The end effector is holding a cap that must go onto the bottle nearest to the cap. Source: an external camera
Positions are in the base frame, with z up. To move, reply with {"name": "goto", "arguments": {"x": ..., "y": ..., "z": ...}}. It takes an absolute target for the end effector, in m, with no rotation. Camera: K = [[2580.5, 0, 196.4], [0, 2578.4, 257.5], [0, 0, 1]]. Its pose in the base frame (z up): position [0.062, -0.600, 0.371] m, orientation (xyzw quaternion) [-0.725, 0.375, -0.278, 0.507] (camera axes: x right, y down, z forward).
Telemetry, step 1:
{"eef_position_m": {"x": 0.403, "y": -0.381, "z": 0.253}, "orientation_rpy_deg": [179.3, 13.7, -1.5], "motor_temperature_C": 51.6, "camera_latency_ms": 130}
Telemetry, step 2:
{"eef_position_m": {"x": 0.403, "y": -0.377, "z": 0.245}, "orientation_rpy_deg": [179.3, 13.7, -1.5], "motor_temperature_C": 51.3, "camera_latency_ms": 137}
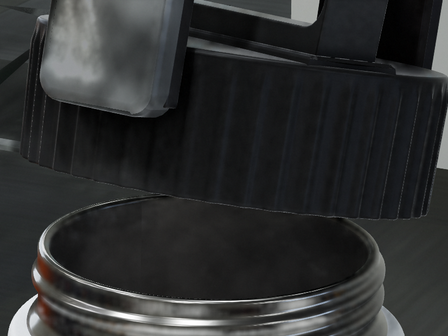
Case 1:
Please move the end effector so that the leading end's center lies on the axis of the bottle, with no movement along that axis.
{"name": "goto", "arguments": {"x": 0.403, "y": -0.374, "z": 0.245}}
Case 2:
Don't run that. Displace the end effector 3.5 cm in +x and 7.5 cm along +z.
{"name": "goto", "arguments": {"x": 0.438, "y": -0.377, "z": 0.320}}
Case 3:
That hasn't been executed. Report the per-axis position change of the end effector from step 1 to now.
{"x": 0.000, "y": 0.004, "z": -0.008}
